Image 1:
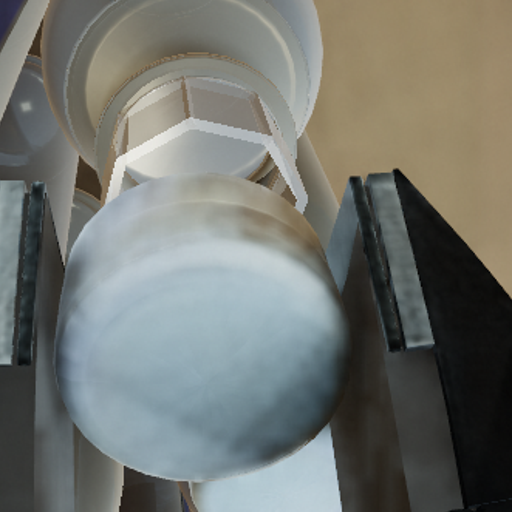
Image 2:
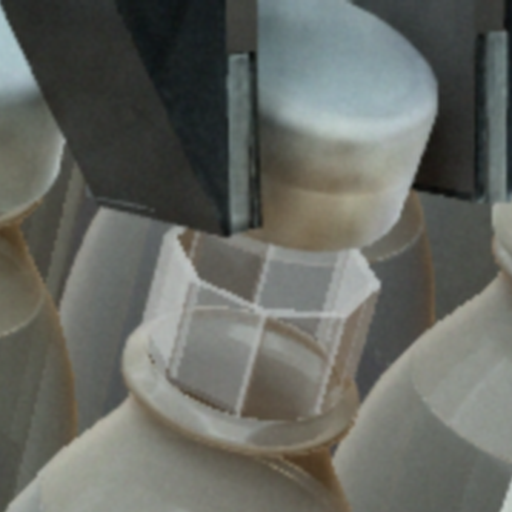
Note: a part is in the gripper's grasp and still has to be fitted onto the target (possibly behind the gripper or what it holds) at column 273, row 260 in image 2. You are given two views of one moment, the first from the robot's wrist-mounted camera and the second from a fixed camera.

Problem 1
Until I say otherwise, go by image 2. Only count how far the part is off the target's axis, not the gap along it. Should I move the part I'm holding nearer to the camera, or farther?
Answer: I should move it nearer.
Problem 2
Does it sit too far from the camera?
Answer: Yes.
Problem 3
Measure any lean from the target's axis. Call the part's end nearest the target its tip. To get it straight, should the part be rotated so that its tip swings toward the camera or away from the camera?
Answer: Toward the camera
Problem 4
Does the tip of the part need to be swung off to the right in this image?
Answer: Yes.
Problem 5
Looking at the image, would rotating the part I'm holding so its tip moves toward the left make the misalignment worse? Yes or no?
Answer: Yes
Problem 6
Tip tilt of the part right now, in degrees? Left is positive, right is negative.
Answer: +4°
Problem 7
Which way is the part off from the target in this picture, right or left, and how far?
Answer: Left, 2.8 mm
